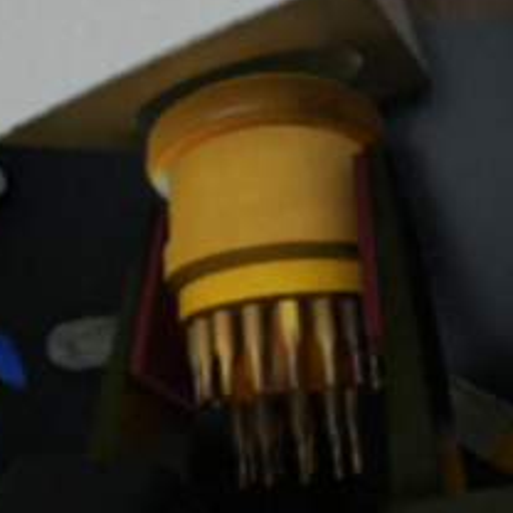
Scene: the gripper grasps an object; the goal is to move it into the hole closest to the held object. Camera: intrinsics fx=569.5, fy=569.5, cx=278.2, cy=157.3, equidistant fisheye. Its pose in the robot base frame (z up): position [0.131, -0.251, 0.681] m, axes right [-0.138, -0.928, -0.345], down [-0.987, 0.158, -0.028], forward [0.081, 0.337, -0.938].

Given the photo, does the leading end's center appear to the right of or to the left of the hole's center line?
right
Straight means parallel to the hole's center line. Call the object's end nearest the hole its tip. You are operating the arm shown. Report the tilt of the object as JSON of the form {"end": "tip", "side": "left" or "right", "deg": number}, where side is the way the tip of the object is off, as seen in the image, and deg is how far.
{"end": "tip", "side": "right", "deg": 9}
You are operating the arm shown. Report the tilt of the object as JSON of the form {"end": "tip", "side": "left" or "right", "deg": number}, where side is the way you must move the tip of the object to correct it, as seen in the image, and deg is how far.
{"end": "tip", "side": "left", "deg": 9}
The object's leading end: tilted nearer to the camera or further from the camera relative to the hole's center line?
further
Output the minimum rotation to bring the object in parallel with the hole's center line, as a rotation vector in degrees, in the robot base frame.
[3, -23, 1]
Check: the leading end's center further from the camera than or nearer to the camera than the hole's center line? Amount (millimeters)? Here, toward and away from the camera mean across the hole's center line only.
Can't tell exactly from this view: somewhere between 8.0 mm nearer and 3.0 mm further. A closer look or another angle would help.
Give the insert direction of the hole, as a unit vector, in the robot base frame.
[0.99, 0.15, 0.00]
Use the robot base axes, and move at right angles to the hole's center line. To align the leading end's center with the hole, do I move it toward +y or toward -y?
+y
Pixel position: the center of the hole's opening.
(247, 96)
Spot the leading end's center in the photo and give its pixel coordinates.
(265, 139)
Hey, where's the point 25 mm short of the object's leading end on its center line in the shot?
(274, 235)
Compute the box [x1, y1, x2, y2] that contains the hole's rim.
[131, 47, 361, 135]
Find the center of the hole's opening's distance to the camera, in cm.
14.1 cm
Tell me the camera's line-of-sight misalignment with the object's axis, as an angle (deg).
59°
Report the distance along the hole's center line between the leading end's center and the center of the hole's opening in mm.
11.5 mm
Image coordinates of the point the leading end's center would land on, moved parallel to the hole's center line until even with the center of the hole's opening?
(252, 94)
